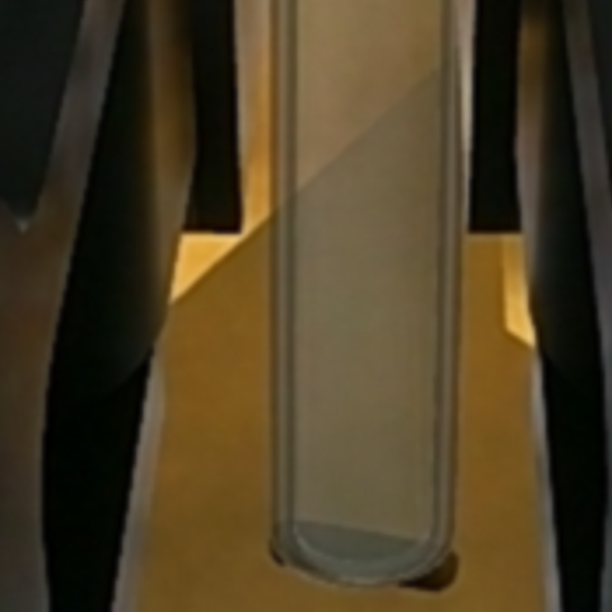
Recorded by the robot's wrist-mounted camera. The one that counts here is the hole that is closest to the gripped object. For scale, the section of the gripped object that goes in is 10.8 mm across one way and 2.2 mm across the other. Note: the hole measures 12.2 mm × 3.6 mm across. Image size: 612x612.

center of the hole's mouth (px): (362, 554)
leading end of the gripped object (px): (362, 583)
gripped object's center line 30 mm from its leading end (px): (367, 190)
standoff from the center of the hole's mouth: 6.5 mm
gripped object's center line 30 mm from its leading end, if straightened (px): (370, 219)

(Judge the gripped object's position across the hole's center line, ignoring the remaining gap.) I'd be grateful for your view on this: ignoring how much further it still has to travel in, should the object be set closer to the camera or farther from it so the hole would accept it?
farther

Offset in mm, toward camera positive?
6.9 mm

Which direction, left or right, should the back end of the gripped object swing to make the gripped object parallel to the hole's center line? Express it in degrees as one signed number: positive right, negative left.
0.5

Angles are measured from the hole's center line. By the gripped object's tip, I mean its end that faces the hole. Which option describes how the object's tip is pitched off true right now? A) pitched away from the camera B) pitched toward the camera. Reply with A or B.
B

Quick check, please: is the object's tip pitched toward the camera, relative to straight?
Yes

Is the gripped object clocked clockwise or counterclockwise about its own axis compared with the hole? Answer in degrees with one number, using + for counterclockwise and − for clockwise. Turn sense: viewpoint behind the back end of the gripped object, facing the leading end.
12.4

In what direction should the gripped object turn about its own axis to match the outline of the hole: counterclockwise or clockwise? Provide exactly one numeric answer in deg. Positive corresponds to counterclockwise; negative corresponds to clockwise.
-12.4
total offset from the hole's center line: 6.9 mm
